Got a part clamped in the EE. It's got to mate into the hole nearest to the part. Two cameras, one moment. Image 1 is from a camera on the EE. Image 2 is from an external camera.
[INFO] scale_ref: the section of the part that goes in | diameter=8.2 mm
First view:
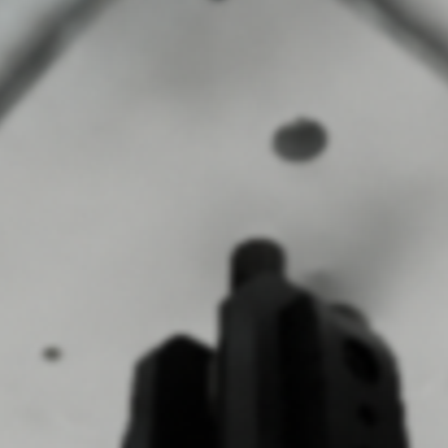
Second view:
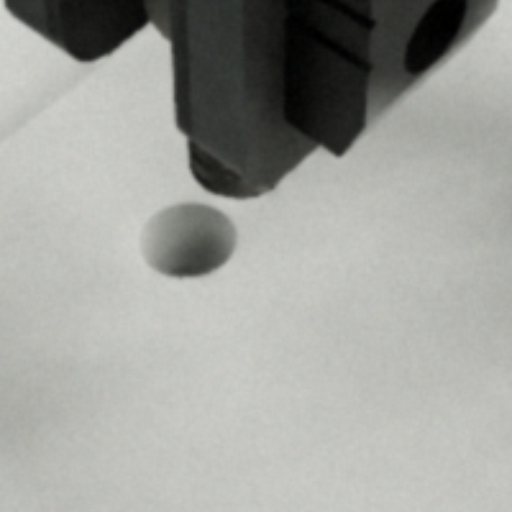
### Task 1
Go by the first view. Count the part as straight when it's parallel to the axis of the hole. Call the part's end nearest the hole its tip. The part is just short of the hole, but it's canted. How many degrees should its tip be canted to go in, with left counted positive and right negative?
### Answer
+6°
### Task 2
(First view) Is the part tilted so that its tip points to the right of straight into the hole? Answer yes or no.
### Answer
yes
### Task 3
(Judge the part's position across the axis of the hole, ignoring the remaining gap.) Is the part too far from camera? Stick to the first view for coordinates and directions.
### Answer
Yes
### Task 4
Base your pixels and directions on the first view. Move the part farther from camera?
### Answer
No
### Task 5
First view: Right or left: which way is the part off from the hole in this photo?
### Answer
It's off to the left.
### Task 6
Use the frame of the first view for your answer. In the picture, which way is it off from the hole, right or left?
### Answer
left
